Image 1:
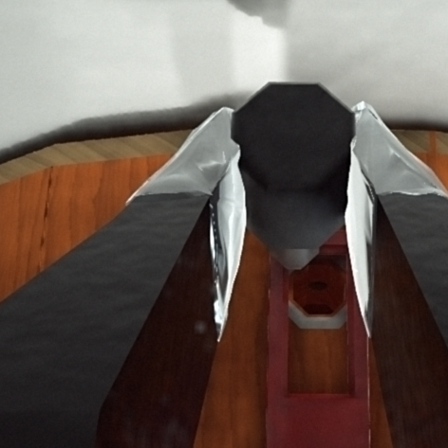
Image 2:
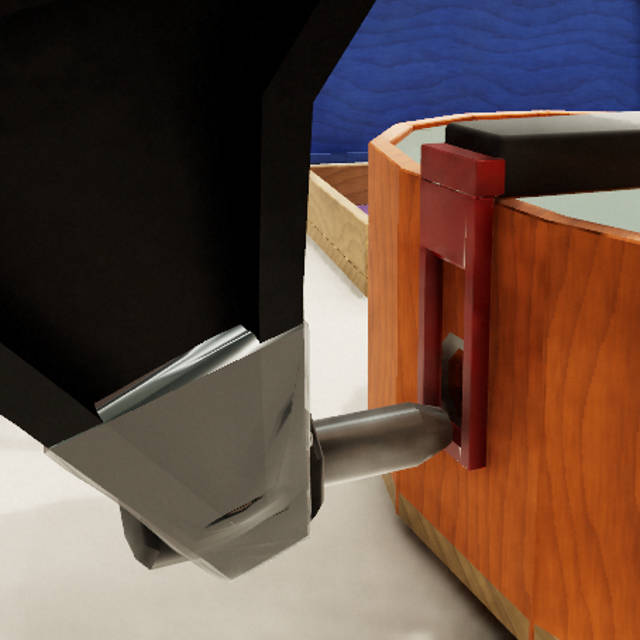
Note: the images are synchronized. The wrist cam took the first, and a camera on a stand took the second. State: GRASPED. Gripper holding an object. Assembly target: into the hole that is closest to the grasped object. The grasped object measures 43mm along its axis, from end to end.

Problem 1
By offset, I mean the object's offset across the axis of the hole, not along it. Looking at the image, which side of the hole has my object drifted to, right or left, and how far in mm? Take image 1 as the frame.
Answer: Left, 4.4 mm

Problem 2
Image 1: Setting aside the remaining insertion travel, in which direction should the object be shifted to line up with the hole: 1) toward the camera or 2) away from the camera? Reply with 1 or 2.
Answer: 1

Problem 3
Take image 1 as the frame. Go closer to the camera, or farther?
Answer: Closer.

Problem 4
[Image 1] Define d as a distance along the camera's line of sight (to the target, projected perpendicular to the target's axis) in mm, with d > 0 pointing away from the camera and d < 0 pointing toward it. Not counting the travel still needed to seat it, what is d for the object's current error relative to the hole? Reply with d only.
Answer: 10.3
